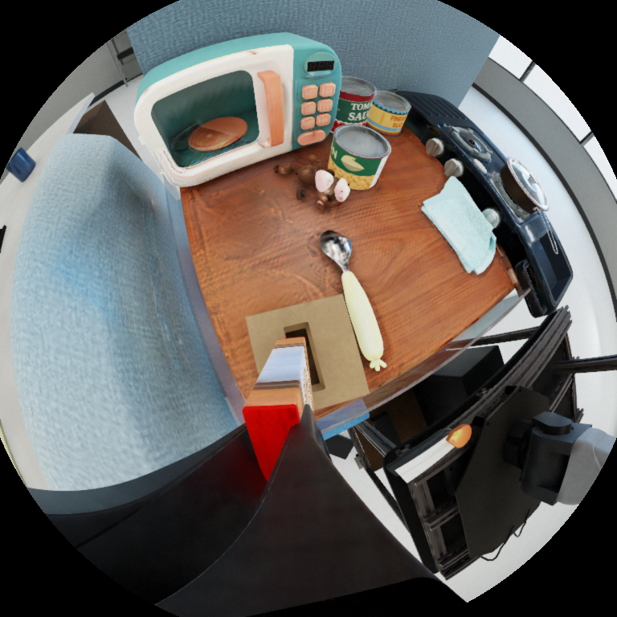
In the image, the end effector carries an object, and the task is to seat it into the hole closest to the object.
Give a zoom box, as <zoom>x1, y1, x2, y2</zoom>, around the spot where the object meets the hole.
<zoom>190, 310, 400, 520</zoom>
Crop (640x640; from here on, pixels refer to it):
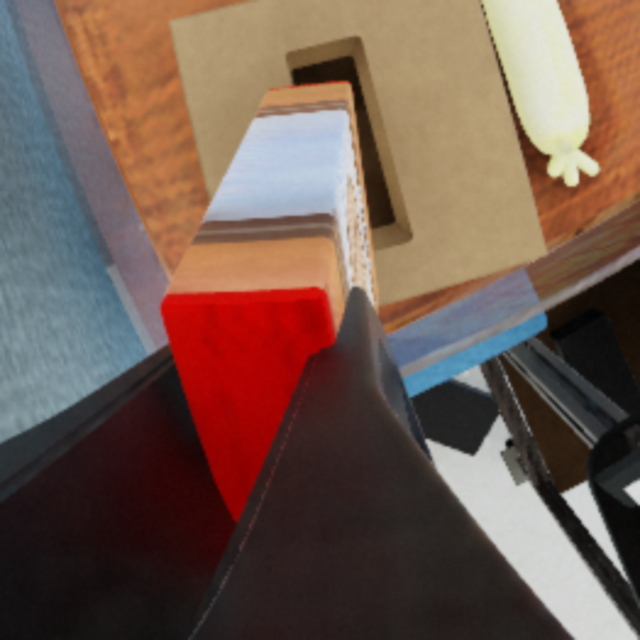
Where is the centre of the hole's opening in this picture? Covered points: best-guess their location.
(348, 147)
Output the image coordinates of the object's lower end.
(324, 195)
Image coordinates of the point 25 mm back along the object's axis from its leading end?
(315, 256)
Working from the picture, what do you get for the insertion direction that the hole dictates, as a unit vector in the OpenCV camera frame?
[-0.06, 0.21, 0.98]
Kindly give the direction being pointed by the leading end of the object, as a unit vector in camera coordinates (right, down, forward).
[0.02, -0.15, 0.99]
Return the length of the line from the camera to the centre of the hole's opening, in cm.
16.2 cm
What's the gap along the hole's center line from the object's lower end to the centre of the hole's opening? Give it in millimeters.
Can't tell exactly when looking along the axis: roughly 10 to 27 mm. A look from the side would help.
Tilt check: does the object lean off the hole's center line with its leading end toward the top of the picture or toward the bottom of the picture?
up
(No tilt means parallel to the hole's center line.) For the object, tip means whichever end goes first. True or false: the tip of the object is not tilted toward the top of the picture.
False
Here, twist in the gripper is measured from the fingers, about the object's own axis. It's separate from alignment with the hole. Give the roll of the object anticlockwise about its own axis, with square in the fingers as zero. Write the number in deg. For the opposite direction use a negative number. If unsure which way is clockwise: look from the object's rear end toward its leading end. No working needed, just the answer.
-9
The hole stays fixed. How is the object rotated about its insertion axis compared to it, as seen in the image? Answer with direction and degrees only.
clockwise 7 degrees
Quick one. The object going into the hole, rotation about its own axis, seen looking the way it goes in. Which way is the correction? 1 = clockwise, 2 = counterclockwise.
2
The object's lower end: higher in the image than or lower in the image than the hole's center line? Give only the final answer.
lower
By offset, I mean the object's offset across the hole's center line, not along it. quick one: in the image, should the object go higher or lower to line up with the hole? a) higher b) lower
a
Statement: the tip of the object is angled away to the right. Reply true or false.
true
